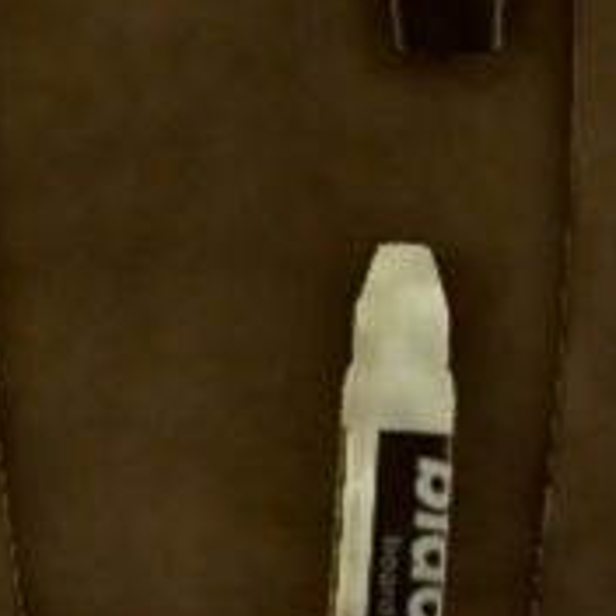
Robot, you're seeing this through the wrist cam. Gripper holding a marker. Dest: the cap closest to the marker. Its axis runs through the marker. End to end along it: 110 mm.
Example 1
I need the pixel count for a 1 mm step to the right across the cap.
6.6
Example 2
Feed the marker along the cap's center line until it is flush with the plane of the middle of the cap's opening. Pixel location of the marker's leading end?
[401, 46]
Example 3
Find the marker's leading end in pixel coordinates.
[404, 249]
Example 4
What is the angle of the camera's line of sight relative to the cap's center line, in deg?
88.3 degrees
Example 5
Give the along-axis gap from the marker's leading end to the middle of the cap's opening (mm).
31.8 mm
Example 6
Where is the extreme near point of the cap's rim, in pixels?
[449, 46]
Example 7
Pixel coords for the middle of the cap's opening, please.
[448, 47]
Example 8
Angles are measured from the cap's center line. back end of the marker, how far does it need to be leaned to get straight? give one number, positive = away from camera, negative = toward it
+20.7°
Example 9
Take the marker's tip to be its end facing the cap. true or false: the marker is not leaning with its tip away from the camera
false
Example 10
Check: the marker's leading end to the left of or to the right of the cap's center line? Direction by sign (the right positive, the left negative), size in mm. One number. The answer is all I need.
-7.1
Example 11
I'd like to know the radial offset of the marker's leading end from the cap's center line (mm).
7.4 mm
